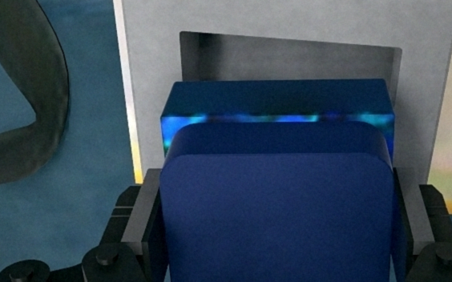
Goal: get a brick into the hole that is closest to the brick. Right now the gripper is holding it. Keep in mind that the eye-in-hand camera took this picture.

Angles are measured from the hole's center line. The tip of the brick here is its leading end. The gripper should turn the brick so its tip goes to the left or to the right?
So the tip goes to the right.
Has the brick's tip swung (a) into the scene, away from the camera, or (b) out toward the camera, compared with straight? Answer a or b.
a
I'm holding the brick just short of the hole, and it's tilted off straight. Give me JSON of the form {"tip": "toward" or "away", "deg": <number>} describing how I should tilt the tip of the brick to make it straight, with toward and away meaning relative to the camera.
{"tip": "toward", "deg": 9.5}
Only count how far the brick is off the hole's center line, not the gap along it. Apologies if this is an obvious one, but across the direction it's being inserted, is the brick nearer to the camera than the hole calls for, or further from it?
further
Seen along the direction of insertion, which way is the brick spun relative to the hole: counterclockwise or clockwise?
It's spun counterclockwise.
